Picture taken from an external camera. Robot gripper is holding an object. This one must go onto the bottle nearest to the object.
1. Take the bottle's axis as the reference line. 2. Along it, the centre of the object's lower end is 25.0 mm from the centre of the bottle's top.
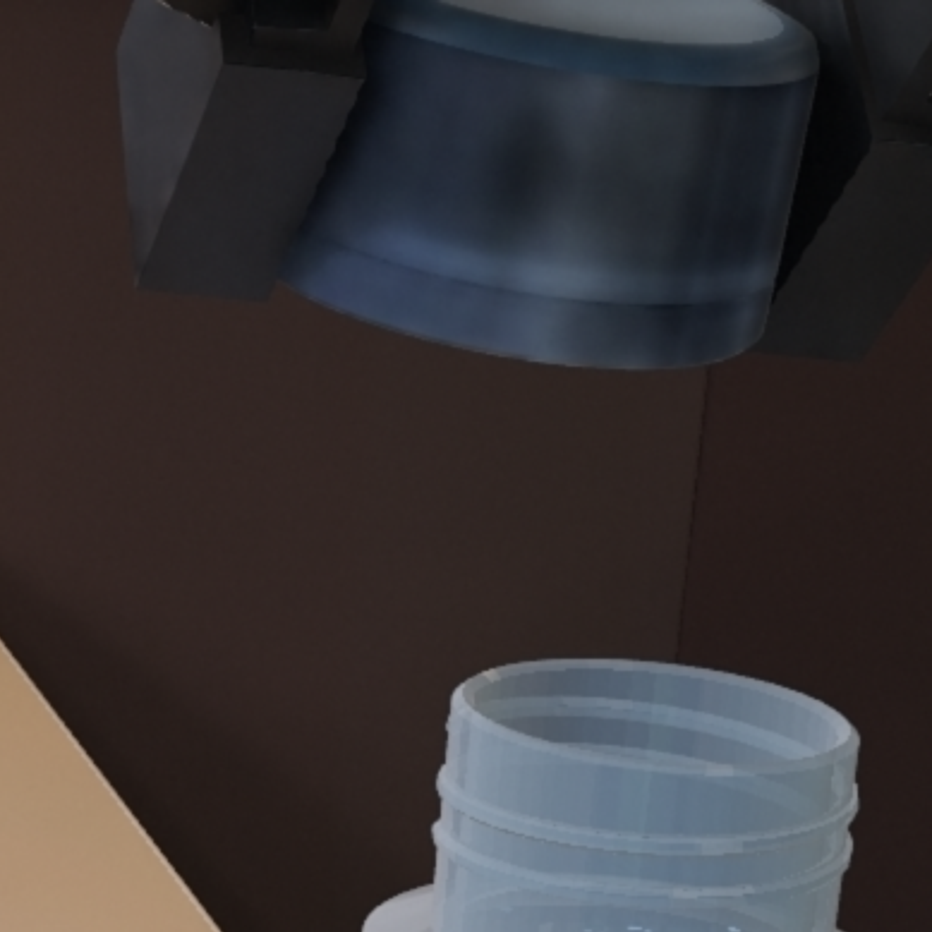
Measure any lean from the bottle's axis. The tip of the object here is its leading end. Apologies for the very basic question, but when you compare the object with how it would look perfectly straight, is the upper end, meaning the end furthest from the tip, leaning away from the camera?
No
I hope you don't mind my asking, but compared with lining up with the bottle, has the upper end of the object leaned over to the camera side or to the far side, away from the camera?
Camera side
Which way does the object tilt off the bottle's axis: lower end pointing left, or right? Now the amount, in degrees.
left, 5.9°
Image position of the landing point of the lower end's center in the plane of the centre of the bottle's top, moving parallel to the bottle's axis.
(462, 696)
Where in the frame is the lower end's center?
(502, 285)
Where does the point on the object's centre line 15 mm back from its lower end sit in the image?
(552, 33)
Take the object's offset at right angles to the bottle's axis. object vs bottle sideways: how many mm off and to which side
11.6 mm, left
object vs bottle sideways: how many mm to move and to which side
11.6 mm, right
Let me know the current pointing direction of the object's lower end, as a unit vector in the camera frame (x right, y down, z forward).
[-0.15, 0.91, 0.40]
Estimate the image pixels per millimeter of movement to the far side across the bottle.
4.2
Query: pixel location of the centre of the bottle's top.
(655, 709)
